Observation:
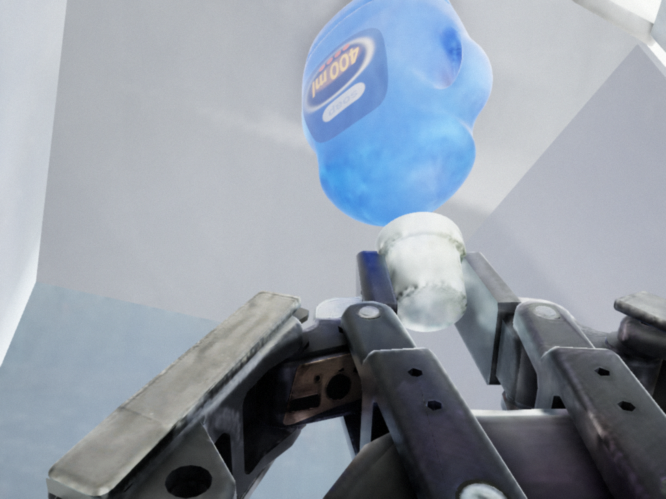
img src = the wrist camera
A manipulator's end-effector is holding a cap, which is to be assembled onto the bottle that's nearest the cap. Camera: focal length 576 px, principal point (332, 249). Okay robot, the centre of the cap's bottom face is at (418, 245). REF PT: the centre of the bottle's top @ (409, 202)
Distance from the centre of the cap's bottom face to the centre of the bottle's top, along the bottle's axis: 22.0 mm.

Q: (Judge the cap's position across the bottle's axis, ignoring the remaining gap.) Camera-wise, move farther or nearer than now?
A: Farther
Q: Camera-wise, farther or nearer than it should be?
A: Nearer
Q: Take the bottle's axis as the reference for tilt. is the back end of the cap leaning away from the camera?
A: no
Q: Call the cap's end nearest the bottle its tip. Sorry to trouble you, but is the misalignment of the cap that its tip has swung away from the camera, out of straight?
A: Yes
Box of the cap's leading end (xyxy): [374, 211, 462, 275]
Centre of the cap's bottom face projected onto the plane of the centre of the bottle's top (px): (408, 194)
